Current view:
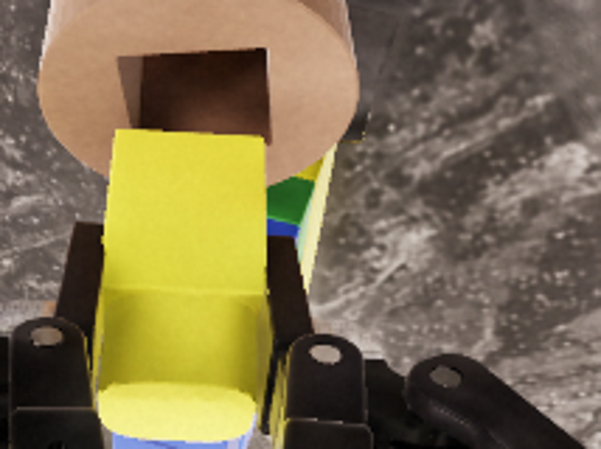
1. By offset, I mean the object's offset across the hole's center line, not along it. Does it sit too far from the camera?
Yes.
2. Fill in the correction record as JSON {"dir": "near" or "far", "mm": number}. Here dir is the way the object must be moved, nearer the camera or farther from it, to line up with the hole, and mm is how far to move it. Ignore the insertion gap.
{"dir": "near", "mm": 10.2}
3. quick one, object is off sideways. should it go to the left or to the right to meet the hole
to the right
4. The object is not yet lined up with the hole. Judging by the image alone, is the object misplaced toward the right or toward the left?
Toward the left
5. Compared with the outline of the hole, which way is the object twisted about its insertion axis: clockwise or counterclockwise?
It's twisted clockwise.
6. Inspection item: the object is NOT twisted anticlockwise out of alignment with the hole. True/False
True
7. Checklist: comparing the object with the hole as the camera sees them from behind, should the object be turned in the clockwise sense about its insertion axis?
No
